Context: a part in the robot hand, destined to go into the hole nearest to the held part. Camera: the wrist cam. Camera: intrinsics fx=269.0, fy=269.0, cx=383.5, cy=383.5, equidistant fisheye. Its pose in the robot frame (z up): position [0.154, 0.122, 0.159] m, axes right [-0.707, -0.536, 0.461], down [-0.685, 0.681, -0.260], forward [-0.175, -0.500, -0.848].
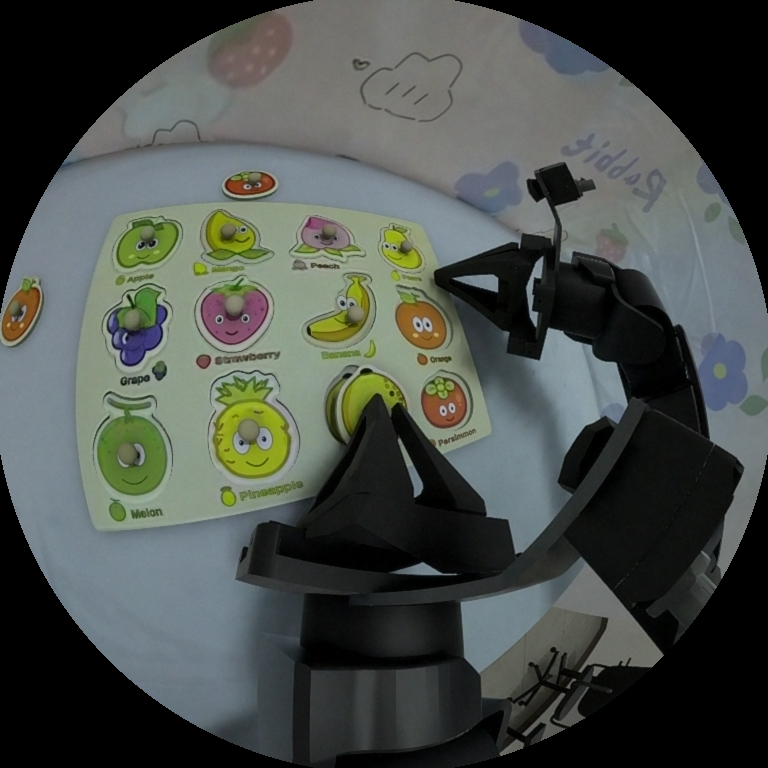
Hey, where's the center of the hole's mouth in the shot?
(361, 410)
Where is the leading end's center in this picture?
(374, 413)
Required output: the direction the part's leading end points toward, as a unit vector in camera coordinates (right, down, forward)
[-0.44, 0.20, 0.88]
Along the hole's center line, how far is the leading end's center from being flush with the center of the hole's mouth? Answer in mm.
8.6 mm
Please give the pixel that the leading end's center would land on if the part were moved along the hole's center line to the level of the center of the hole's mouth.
(368, 415)
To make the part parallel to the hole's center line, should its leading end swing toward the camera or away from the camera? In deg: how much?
toward, 3.0 degrees
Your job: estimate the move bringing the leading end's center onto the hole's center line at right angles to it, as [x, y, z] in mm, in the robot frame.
[5.3, 0.1, 0.0]
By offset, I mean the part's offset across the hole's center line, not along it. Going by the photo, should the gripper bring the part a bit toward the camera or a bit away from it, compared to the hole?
A bit toward the camera, 2.6 mm.
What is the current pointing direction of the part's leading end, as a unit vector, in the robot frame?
[0.02, -0.07, -1.00]
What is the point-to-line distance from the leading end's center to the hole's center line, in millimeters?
5.3 mm
